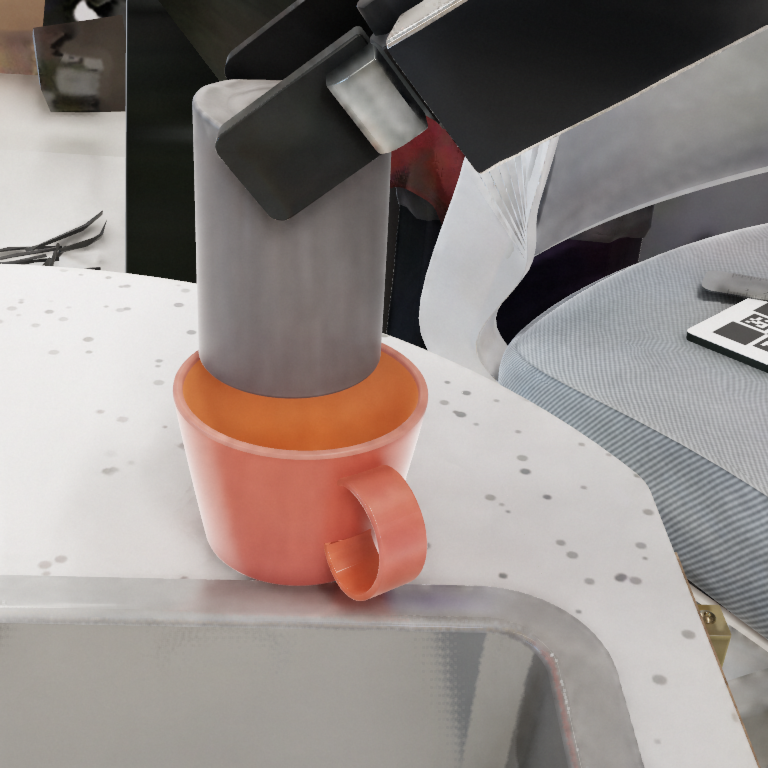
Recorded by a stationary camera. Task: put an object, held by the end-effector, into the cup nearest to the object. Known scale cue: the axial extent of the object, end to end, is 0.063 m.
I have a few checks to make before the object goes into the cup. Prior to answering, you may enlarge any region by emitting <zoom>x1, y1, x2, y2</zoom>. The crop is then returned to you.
<zoom>140, 80, 560, 500</zoom>
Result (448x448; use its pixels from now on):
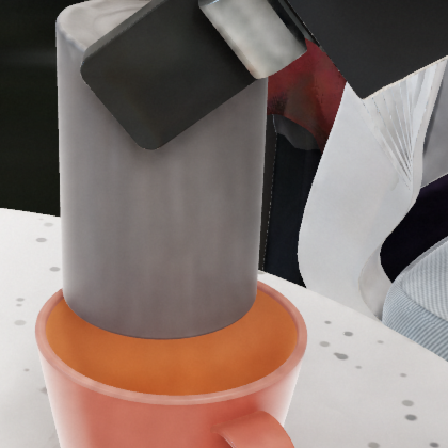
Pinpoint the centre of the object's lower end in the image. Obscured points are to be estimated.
(160, 290)
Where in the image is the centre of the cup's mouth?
(172, 324)
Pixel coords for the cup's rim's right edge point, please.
(298, 328)
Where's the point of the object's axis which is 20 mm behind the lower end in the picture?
(161, 210)
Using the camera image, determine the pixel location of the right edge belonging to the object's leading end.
(256, 293)
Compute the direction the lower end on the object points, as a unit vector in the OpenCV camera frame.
[-0.05, 0.85, 0.52]
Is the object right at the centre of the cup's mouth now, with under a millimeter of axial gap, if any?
yes
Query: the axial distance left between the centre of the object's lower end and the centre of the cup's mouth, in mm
0.5
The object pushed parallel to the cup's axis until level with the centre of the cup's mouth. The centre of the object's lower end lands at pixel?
(160, 292)
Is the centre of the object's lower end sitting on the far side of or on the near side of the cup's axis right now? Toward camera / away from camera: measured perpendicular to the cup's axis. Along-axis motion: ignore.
far side
